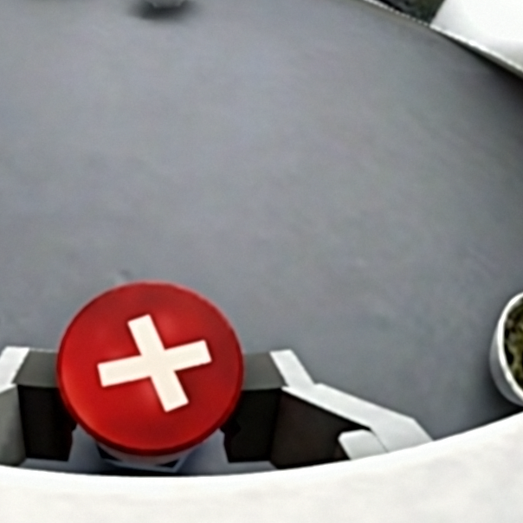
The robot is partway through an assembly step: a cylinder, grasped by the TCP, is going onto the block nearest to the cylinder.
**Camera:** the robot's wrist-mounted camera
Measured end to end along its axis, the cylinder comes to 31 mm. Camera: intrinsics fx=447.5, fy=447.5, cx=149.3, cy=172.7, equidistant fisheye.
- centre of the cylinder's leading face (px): (148, 399)
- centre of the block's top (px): (145, 405)
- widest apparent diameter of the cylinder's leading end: 137 px
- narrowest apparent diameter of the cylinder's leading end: 128 px
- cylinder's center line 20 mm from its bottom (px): (149, 378)
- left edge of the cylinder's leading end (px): (79, 397)
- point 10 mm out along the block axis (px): (141, 396)
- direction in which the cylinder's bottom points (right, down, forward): [-0.02, 0.65, 0.76]
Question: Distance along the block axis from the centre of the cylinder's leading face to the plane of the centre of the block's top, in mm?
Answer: Unclear from nearly end-on: about 3 to 15 mm. A look from the side would settle it.
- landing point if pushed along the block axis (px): (149, 404)
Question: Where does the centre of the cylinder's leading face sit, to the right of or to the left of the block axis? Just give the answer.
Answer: right
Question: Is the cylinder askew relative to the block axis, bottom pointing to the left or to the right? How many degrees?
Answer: 5 degrees left
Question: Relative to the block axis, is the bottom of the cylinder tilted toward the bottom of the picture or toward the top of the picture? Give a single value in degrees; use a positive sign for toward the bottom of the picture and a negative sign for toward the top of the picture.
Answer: 0
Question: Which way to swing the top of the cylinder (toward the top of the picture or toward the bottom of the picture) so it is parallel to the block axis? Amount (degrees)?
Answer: 0 degrees
